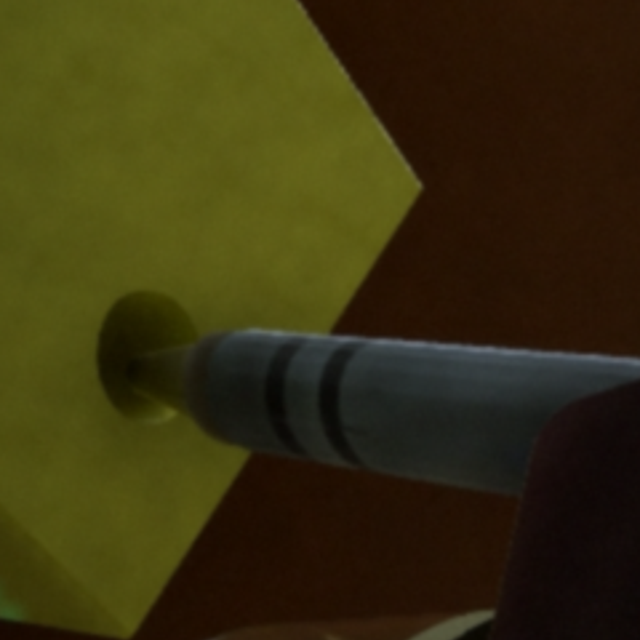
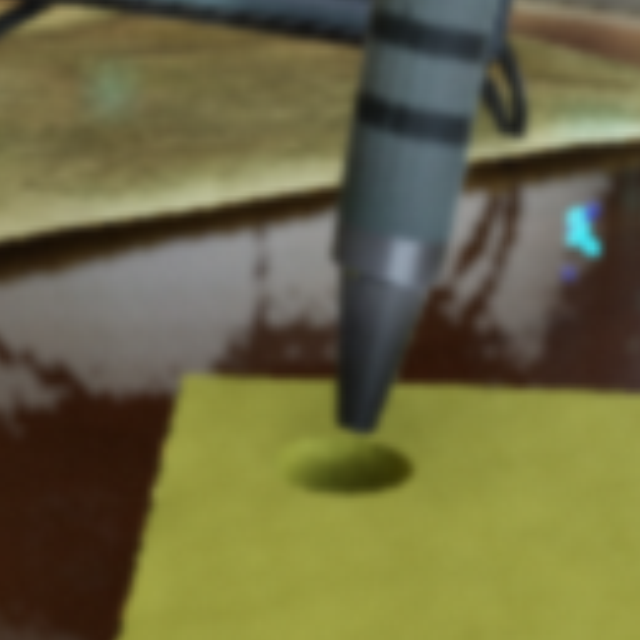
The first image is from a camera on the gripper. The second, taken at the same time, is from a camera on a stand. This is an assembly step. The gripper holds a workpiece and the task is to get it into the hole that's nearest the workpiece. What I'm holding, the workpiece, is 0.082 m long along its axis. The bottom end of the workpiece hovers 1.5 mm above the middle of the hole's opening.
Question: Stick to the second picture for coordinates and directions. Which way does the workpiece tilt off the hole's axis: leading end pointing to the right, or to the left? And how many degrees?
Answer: 8° left

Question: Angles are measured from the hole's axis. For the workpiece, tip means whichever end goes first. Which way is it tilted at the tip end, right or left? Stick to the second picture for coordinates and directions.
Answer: left

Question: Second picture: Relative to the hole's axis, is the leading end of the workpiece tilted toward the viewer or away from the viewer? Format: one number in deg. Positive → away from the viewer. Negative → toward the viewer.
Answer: -9

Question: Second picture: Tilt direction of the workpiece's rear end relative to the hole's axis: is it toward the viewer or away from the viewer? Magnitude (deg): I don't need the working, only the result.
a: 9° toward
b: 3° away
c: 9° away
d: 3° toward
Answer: c

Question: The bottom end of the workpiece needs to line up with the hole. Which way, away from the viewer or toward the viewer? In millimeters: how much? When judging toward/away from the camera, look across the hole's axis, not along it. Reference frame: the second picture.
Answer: 2 mm toward

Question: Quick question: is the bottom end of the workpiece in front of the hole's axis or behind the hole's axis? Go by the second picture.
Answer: behind

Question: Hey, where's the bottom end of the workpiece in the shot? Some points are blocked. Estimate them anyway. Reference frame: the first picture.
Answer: (140, 373)

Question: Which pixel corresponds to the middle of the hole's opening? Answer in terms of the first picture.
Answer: (150, 355)

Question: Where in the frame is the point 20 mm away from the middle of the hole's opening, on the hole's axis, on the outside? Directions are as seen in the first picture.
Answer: (359, 365)

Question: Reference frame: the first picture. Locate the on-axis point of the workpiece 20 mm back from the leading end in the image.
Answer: (304, 391)

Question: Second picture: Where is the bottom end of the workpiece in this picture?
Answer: (354, 432)

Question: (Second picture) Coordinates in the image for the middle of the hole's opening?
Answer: (342, 465)

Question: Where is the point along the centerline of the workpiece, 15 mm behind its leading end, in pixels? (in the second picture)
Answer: (394, 224)

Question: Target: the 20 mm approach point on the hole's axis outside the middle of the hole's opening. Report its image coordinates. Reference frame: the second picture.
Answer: (355, 185)

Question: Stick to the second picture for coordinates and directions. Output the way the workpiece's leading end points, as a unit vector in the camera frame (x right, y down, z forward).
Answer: [-0.16, 0.94, 0.29]

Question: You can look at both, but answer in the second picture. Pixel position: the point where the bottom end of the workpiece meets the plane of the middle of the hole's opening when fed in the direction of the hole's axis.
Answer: (353, 451)

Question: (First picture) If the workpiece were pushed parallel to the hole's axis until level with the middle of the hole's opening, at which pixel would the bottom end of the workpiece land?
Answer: (126, 372)

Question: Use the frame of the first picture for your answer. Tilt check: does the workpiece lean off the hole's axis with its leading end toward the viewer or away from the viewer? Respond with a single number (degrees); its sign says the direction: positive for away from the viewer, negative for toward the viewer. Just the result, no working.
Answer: +11

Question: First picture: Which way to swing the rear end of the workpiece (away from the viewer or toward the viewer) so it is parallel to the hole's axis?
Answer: away
